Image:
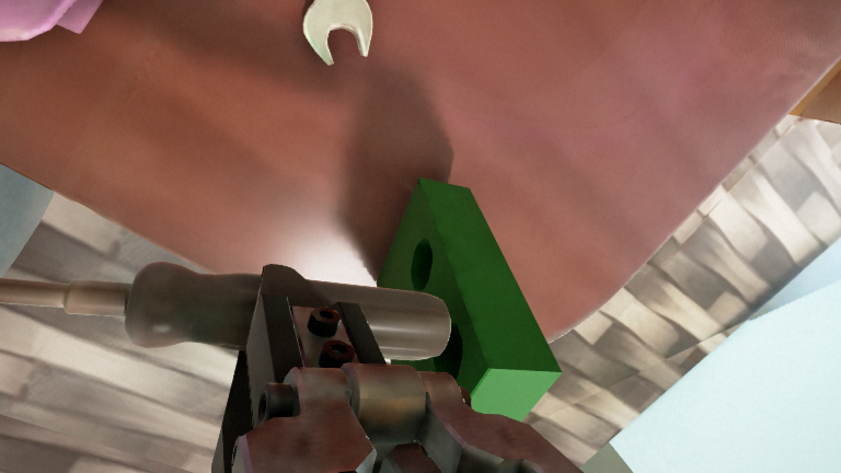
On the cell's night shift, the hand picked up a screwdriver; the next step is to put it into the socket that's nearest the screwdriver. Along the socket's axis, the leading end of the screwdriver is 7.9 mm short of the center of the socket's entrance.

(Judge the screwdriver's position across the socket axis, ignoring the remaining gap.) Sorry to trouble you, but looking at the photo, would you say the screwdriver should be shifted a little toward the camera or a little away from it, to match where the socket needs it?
away
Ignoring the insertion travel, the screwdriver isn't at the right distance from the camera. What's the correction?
Move it farther from the camera.
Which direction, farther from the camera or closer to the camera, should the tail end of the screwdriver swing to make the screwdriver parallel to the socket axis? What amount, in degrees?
6 degrees farther
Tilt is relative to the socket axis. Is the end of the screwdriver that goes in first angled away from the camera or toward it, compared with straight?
away
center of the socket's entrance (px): (447, 352)
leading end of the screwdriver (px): (441, 327)
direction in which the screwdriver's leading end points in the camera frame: [0.87, 0.16, 0.46]
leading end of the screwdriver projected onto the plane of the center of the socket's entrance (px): (463, 329)
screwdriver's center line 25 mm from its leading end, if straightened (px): (364, 321)
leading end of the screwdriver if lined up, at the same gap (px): (425, 350)
